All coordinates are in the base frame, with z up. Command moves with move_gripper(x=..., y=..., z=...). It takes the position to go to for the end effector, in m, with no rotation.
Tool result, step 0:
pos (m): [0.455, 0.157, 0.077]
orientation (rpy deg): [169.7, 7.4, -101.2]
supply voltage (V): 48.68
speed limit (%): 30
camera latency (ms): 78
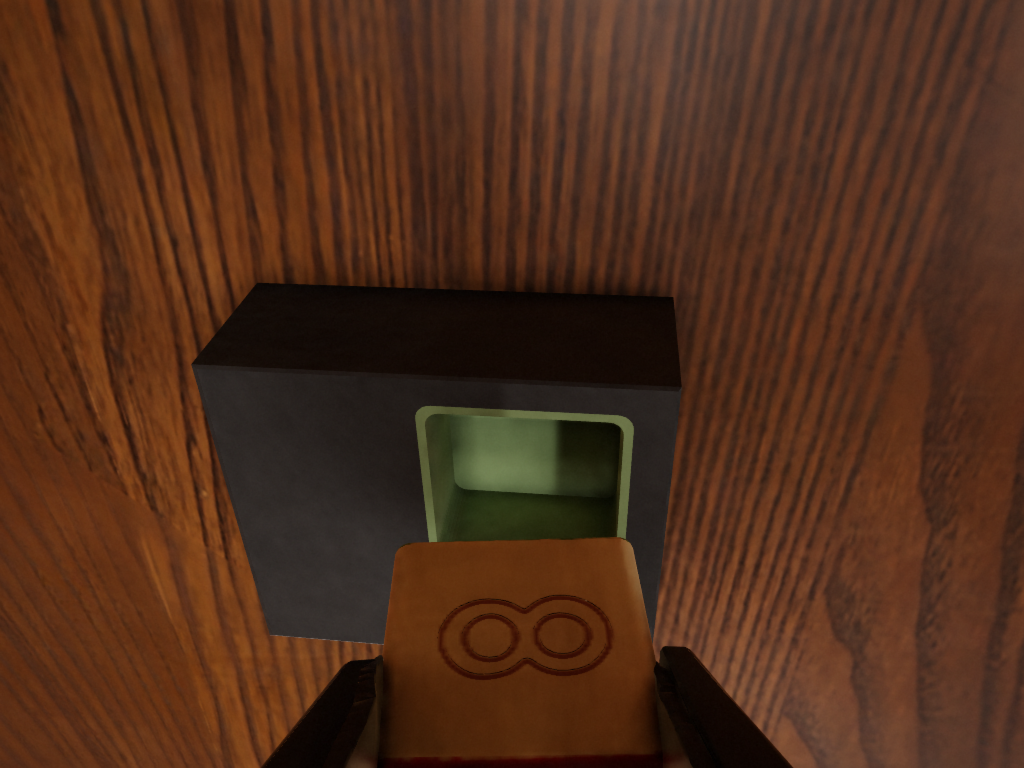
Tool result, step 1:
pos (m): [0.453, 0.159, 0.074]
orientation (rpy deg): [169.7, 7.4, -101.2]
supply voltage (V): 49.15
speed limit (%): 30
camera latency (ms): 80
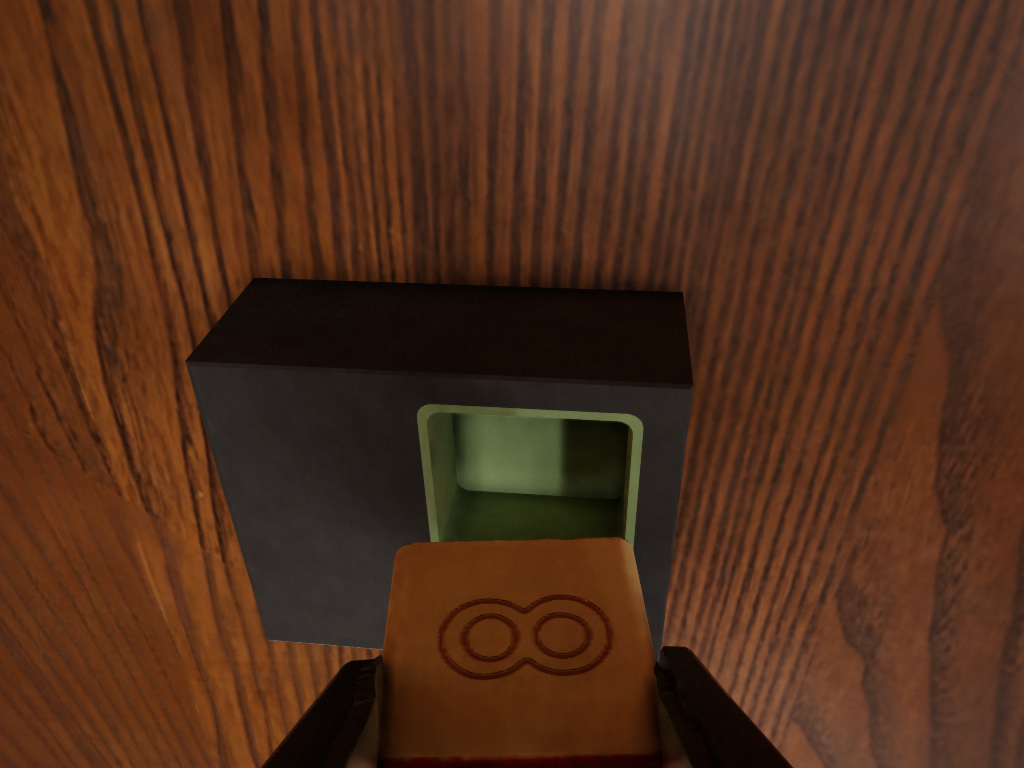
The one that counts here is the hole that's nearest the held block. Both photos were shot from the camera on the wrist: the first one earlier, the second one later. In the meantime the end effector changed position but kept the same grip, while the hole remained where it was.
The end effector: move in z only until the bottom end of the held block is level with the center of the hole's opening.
move_gripper(x=0.453, y=0.159, z=0.046)
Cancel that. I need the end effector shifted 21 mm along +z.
move_gripper(x=0.453, y=0.159, z=0.095)
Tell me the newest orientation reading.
[169.7, 7.4, -101.2]
